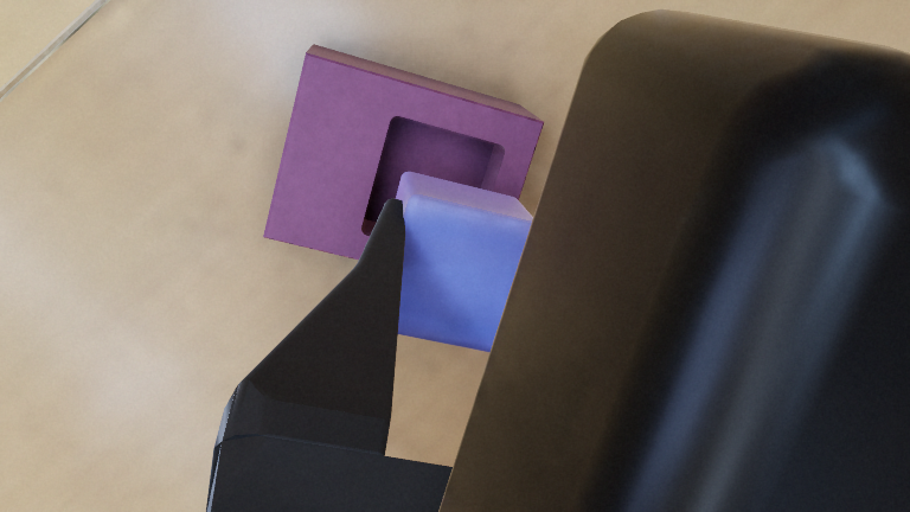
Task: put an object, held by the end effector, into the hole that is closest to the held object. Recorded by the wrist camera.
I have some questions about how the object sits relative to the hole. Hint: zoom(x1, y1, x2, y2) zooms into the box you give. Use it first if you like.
zoom(240, 20, 590, 370)
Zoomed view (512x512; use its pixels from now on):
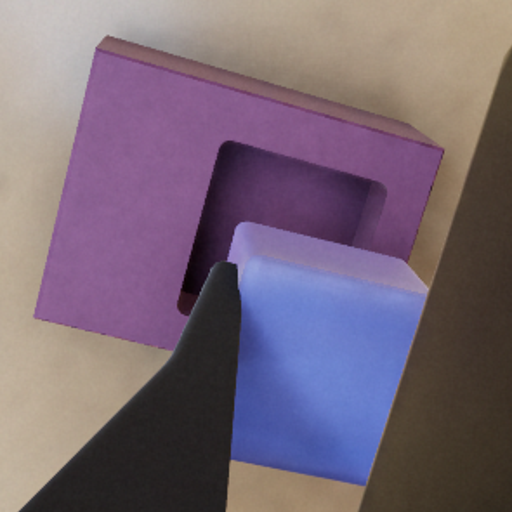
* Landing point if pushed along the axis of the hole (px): (283, 281)
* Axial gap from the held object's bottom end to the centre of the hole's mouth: 0.027 m
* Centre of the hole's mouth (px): (281, 249)
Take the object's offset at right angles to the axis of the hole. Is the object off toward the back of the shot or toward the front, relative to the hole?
Toward the back
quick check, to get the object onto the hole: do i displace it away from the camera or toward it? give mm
toward the camera, 6 mm
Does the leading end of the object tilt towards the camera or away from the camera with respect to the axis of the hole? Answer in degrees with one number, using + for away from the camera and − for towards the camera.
1.1
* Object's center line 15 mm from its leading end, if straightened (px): (310, 357)
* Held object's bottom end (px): (299, 326)
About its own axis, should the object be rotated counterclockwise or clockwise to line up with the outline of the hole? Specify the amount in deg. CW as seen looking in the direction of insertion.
1.1° clockwise
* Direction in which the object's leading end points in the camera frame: [-0.13, -0.30, 0.94]
